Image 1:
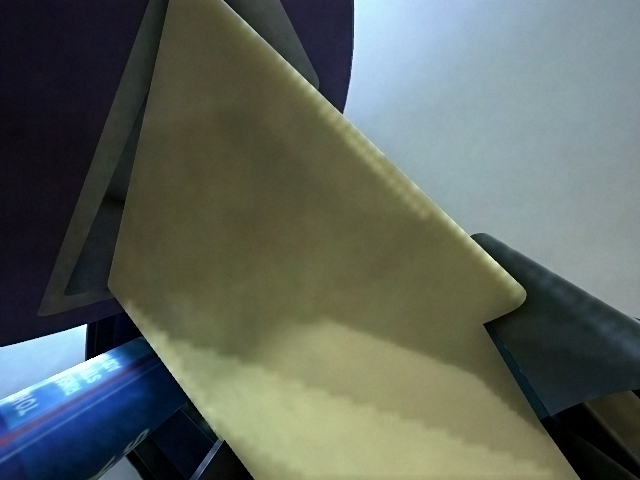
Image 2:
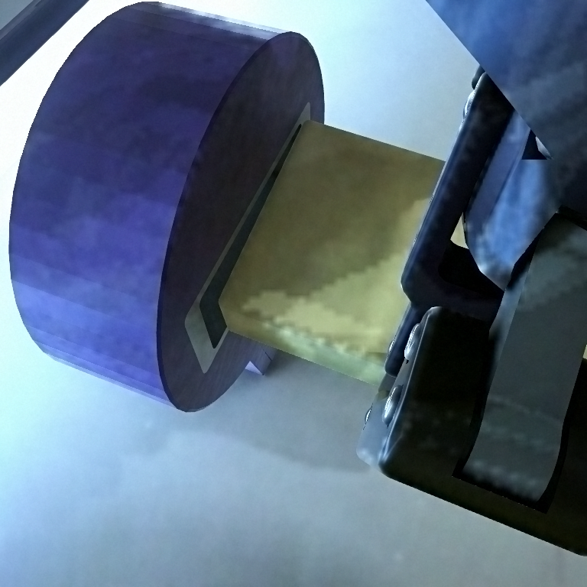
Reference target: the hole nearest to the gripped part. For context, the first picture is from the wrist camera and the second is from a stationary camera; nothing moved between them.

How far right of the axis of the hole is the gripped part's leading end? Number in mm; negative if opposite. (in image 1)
1.5
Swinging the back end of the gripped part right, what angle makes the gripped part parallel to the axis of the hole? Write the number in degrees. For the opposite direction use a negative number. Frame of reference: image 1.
-3
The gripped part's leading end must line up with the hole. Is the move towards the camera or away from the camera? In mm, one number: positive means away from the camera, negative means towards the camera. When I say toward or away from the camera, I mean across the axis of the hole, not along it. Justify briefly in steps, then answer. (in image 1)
Image 1: leading end at (186, 189), hole at (184, 198)
Image 2: leading end at (265, 222), hole at (259, 232)
Let g be the gap along the axis, d the offset away from image 1's camera, and s the offset to the right in image 1
s ≈ 1.5 mm
In image 1 it looks -1.5 mm out along the axis: 0.77 g + 0.64 d - 0.01 s = -1.5
In image 2 it looks -3.6 mm across the axis (down is positive): 0.97 d - 0.24 s = -3.6
Solving: g = 0.8 mm, d = -3.3 mm
=> 3.3
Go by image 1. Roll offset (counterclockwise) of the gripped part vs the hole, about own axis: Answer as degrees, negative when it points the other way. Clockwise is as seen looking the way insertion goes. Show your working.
Across its leading end, its midline runs from (122, 189) to (226, 189)
Matched to the hole, that would run from (124, 182) to (223, 193)
So it's rolled about 8° counterclockwise
=> 8
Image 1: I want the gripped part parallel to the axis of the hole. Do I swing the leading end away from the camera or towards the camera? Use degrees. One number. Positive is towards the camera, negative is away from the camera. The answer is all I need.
-2
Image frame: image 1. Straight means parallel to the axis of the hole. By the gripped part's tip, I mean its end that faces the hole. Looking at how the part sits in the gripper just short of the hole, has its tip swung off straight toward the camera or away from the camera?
Its tip has swung 2° toward the camera.
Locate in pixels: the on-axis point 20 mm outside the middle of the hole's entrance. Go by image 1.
(228, 257)
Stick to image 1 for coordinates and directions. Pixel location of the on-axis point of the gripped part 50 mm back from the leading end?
(326, 353)
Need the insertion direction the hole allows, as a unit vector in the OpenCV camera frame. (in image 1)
[-0.65, -0.74, 0.16]
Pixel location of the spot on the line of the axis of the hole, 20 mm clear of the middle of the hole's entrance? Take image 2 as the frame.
(319, 251)
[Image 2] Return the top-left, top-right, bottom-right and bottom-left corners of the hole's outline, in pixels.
(301, 120), (303, 180), (214, 351), (198, 303)
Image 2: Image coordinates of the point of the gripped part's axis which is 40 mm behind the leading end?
(389, 264)
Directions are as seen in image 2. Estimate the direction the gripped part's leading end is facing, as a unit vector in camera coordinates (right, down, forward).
[-0.93, -0.33, 0.17]
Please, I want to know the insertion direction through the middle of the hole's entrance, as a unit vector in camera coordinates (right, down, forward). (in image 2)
[-0.92, -0.31, 0.23]
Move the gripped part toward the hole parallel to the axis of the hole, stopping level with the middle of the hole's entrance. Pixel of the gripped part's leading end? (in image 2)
(263, 221)
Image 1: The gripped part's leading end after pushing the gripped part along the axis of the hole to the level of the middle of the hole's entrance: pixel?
(184, 187)
